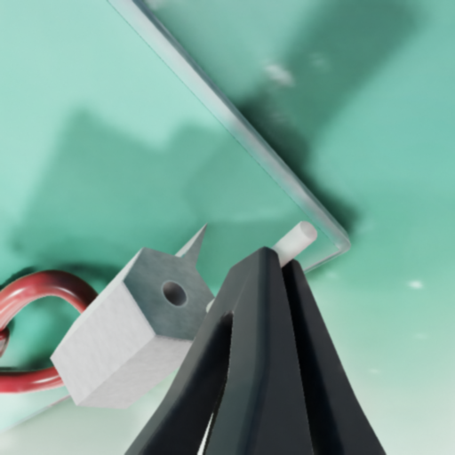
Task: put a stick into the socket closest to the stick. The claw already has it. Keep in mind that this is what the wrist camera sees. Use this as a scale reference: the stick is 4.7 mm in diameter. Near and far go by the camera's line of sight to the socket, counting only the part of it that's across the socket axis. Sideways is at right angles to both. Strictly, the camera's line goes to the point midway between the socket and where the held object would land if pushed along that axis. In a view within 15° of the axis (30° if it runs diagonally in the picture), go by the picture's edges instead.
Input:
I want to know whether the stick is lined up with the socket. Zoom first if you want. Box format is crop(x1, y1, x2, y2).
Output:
crop(110, 250, 270, 410)
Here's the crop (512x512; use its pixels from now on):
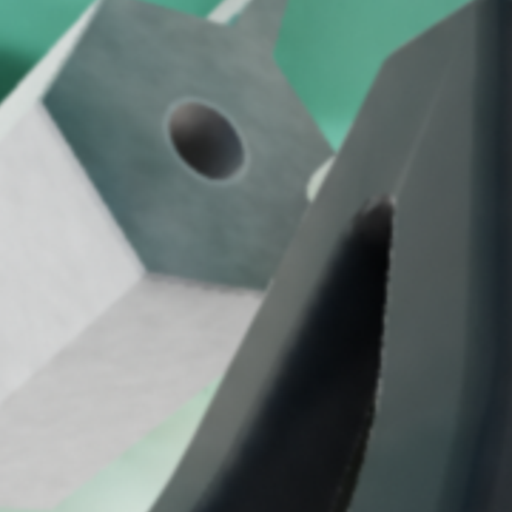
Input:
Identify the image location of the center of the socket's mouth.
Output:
(206, 140)
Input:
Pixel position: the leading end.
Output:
(331, 199)
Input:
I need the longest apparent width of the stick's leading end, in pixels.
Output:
60 px
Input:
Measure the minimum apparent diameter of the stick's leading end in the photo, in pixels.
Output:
44 px
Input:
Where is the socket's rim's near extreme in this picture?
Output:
(182, 160)
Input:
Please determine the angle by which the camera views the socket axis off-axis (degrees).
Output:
49 degrees
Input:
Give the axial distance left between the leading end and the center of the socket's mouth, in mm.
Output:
10.0 mm
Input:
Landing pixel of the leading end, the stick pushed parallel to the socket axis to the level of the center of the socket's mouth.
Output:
(258, 260)
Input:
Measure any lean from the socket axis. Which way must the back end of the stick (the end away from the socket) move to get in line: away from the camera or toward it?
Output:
Away from the camera
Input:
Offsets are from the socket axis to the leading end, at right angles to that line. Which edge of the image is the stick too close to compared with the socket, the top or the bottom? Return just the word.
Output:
bottom
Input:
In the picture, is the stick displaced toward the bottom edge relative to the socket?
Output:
Yes
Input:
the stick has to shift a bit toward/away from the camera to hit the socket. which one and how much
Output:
away, 4.9 mm
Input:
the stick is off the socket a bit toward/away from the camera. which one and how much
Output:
toward, 4.9 mm
